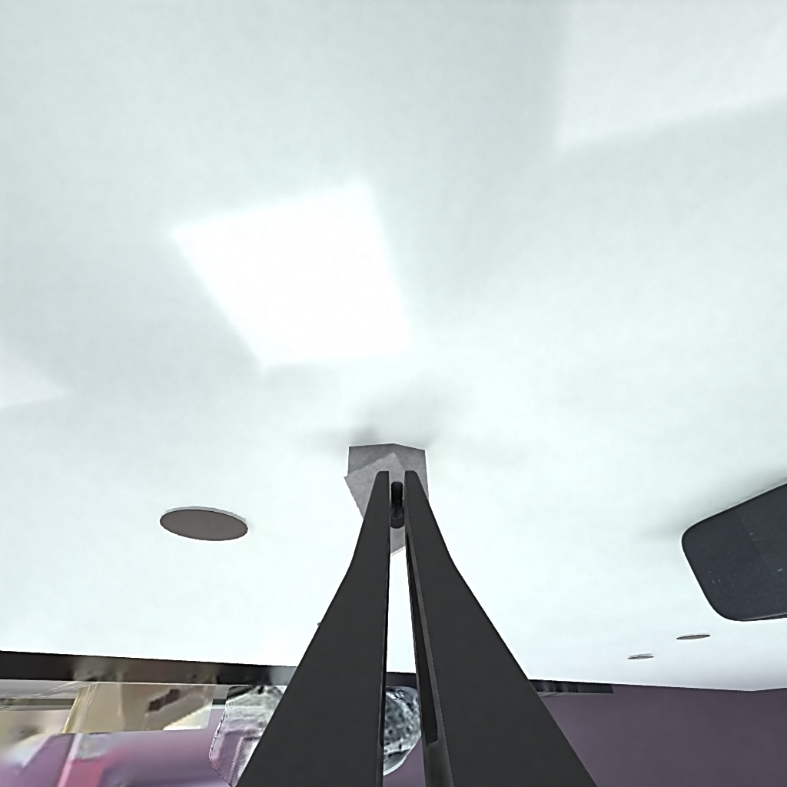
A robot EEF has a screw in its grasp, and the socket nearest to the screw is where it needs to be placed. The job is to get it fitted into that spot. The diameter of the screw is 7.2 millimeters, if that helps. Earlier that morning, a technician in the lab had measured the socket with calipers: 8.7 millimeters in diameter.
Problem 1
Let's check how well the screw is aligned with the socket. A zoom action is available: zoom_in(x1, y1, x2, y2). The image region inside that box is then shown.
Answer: zoom_in(360, 450, 460, 550)
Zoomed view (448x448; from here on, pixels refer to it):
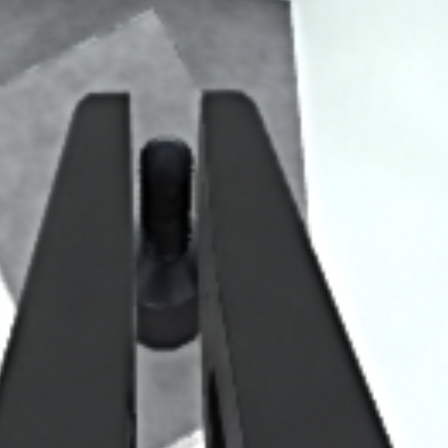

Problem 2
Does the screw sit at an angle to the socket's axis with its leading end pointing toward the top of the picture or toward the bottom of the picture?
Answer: Down

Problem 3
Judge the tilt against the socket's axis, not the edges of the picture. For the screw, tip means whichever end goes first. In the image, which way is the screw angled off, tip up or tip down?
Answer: Tip down

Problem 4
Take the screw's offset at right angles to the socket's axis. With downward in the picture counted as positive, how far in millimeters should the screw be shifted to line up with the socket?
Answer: -3.0 mm

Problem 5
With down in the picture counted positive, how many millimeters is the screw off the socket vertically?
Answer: 3.0 mm

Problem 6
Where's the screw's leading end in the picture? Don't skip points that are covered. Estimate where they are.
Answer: (163, 259)

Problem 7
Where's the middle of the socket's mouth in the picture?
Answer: (163, 300)

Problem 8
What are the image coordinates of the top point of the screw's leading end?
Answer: (163, 211)

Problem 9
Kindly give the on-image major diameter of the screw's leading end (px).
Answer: 101

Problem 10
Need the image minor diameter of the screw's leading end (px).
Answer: 95

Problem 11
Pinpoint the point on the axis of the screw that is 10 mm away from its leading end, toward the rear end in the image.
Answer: (165, 201)

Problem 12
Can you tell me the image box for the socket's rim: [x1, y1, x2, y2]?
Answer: [115, 251, 211, 350]

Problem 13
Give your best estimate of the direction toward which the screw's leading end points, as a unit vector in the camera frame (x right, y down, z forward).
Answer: [0.00, 0.61, 0.79]

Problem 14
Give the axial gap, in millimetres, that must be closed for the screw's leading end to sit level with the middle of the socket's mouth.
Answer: Unclear from nearly end-on: roughly 19 to 37 mm. A side view would settle it.

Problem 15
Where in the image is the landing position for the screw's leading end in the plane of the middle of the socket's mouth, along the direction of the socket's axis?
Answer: (157, 335)

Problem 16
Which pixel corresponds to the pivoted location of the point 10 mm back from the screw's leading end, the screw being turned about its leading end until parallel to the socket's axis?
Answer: (166, 230)
